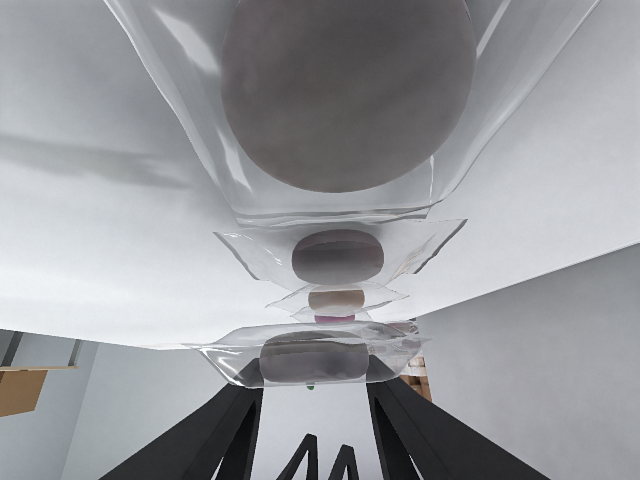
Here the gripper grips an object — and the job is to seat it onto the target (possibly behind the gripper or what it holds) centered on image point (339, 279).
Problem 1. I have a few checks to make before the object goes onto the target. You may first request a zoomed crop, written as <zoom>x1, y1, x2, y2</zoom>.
<zoom>180, 110, 530, 460</zoom>
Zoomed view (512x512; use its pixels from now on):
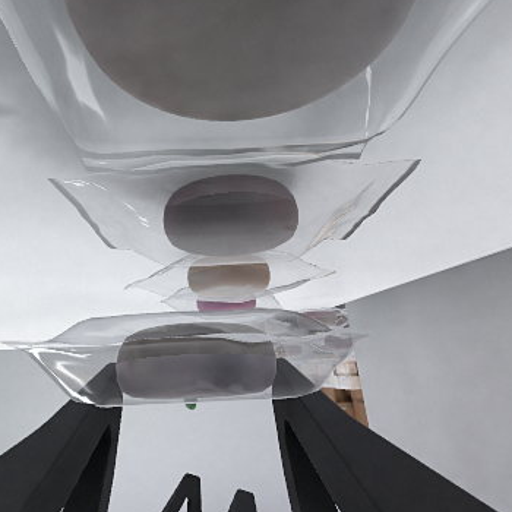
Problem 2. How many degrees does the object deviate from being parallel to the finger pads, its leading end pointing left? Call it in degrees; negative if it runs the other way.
1
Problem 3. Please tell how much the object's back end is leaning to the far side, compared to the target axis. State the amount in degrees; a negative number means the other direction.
-4
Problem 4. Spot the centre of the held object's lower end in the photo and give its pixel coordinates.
[195, 326]
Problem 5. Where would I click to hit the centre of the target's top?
[232, 248]
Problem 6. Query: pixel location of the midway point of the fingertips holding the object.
[197, 378]
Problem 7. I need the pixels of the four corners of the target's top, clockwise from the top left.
[139, 224], [335, 214], [296, 264], [163, 270]
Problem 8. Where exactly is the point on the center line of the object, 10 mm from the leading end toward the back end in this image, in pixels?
[196, 366]
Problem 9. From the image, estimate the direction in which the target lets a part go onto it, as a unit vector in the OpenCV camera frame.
[-0.04, -0.91, 0.42]
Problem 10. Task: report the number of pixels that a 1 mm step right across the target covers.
3.3
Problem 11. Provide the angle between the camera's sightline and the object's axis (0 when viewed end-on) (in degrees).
80
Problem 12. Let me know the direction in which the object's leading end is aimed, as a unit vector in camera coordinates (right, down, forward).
[-0.04, -0.87, 0.48]
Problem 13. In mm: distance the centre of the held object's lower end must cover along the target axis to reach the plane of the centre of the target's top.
22.0 mm
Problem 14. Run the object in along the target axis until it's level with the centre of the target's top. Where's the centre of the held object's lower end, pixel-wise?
[192, 249]
